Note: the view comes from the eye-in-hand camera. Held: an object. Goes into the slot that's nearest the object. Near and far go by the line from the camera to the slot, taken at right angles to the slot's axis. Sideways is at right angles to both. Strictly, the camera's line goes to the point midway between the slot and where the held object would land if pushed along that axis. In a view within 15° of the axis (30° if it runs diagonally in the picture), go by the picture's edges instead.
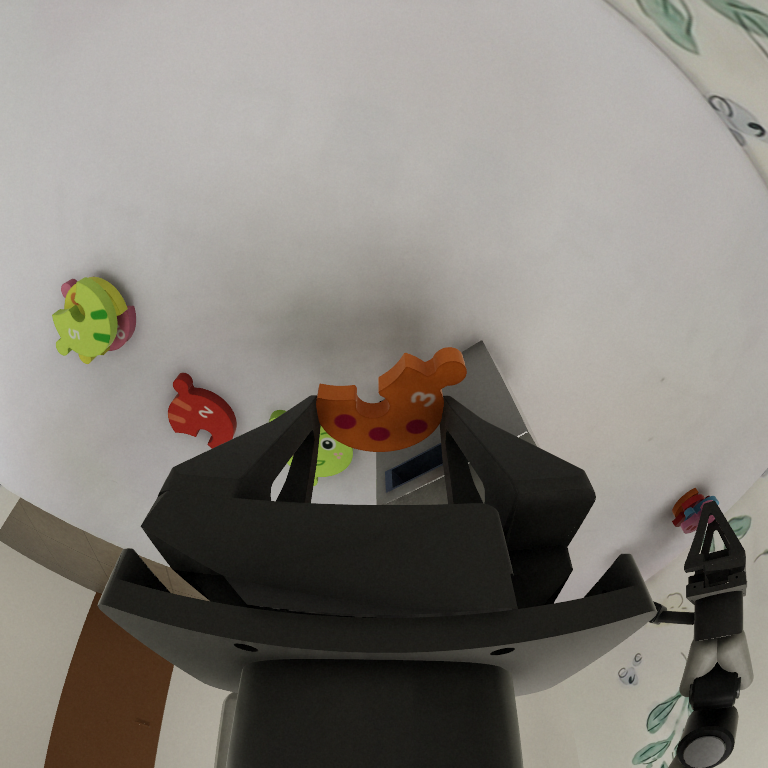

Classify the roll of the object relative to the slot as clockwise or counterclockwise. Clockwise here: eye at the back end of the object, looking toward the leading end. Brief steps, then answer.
Across its leading end, its midline runs from (397, 445) to (430, 430)
Matched to the slot, that would run from (397, 446) to (430, 428)
So it's rolled about 5° clockwise
So: Clockwise

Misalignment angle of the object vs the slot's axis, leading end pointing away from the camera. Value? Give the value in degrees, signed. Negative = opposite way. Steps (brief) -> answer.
If it were straight, the object would be seen about 53° from end-on
It's seen about 47° from end-on
Its back end leans 53 - 47 = 6° toward the camera, so its leading end points away from the camera
So: 6

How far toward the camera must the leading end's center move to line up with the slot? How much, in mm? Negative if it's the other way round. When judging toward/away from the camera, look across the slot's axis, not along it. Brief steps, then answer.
Leading end at (413, 437), slot at (433, 458)
Gap along the axis ≈ 16.1 mm
Pushed straight in, it lands at (432, 458)
Its miss has a component of 0.2 px toward the camera
Scale that way ≈ 1.43 px/mm
Offset = 0.2 / 1.43 = 0.1 mm
So: -0.1

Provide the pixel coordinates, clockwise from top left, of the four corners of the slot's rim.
(391, 469), (474, 426), (480, 443), (392, 488)

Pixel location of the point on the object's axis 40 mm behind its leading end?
(355, 381)

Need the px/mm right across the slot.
2.2

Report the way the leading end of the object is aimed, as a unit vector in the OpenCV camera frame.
[0.58, 0.60, 0.56]

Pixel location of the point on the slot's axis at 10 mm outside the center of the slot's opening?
(421, 445)
